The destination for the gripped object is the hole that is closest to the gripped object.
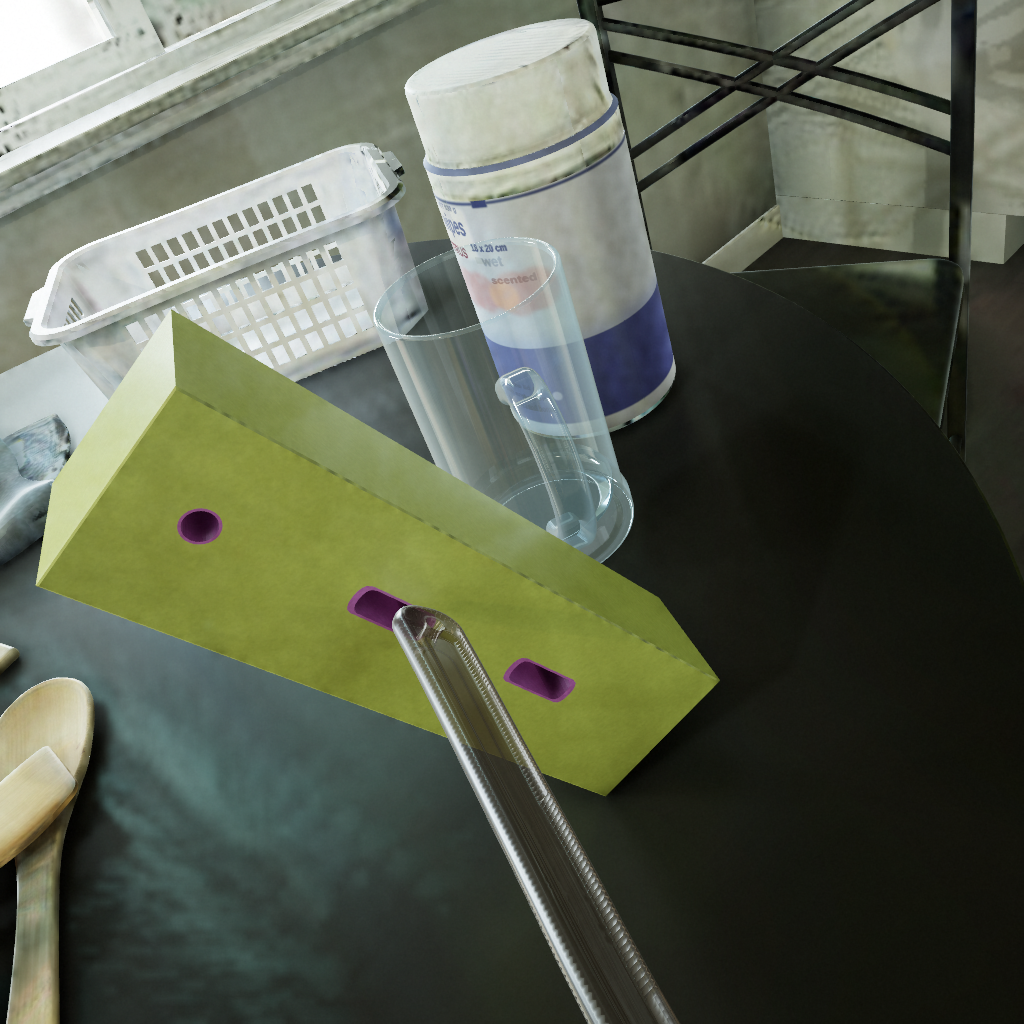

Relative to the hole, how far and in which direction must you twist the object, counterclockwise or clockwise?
Twist it 12° clockwise.
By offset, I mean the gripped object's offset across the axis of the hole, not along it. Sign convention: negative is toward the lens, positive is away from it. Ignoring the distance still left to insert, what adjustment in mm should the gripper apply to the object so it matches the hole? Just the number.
1
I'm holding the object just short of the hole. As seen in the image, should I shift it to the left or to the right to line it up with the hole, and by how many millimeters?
To the left, 8 mm
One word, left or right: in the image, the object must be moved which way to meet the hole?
left
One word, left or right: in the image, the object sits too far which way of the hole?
right
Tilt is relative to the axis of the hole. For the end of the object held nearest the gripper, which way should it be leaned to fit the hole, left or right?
left
